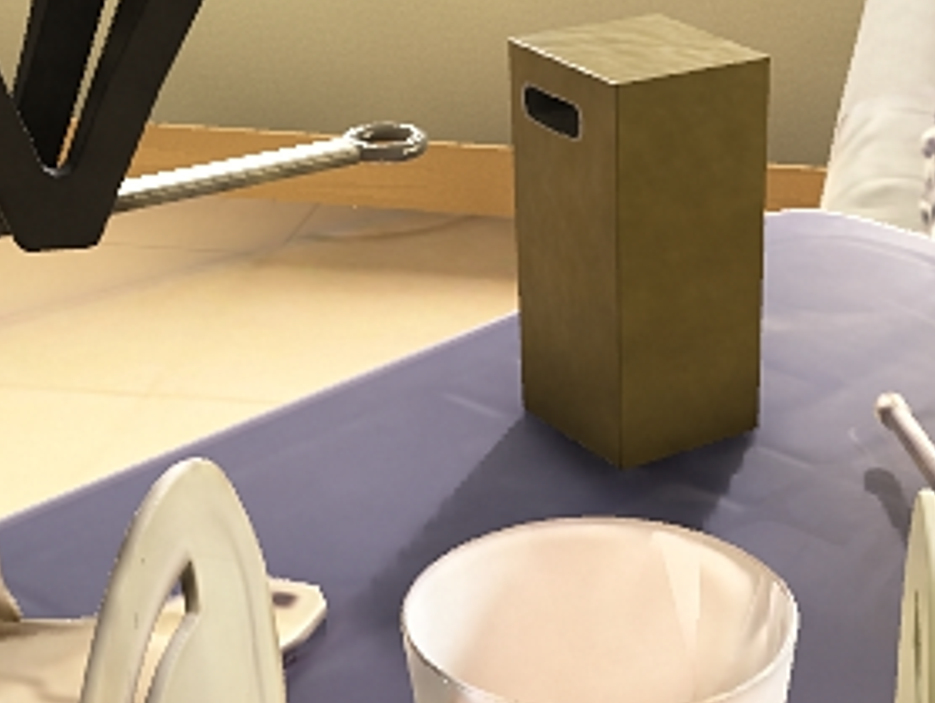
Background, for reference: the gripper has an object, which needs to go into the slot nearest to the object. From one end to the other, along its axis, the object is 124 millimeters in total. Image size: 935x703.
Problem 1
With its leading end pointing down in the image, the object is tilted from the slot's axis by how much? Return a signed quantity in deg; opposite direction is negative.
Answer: -1

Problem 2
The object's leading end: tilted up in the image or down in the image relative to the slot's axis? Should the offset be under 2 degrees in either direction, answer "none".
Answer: none

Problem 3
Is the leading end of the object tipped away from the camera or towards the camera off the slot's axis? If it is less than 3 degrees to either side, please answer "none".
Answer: none
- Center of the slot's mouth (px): (551, 112)
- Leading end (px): (423, 135)
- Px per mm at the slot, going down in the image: 4.8
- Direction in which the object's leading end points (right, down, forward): [0.78, -0.34, 0.52]
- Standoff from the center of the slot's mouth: 32.3 mm
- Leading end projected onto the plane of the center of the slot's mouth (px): (551, 111)
